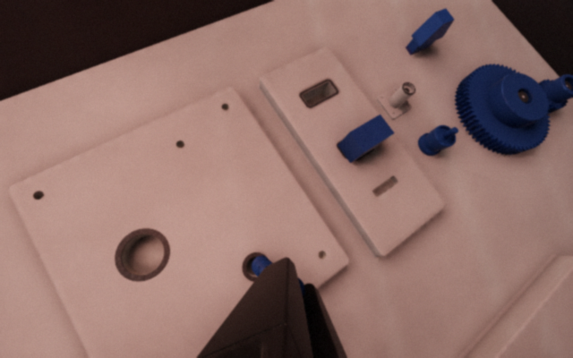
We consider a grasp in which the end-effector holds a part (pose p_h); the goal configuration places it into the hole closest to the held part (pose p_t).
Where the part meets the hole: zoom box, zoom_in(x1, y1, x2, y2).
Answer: zoom_in(210, 210, 310, 310)
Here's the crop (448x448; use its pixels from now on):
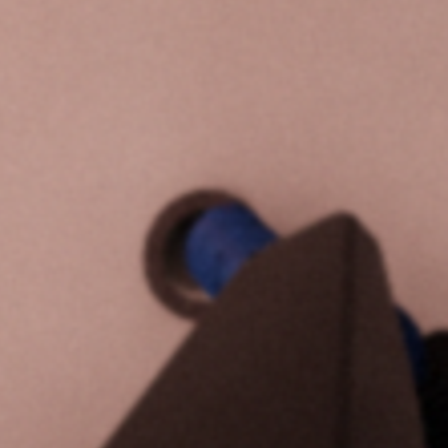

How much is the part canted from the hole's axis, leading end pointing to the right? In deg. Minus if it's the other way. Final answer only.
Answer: -19

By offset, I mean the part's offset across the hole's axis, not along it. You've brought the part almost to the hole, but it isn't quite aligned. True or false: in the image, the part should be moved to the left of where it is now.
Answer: True

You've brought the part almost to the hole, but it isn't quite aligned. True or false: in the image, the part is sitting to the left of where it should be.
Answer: False

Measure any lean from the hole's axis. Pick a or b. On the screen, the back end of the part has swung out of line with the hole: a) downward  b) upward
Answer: a

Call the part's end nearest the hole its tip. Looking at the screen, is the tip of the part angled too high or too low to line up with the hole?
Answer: Too high

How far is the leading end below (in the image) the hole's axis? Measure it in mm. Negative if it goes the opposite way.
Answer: -1.3

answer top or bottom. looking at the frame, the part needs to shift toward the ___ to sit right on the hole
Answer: bottom

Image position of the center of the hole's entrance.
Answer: (206, 254)

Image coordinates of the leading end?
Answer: (222, 243)

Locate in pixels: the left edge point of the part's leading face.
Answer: (182, 249)

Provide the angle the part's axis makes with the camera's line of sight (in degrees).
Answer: 32 degrees

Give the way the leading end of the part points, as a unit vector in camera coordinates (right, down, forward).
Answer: [-0.46, -0.10, 0.88]

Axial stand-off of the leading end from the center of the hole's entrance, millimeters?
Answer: Hard to tell from nearly end-on: about 0 to 13 mm. A side view would settle it.

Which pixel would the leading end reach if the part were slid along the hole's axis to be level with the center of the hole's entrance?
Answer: (219, 240)
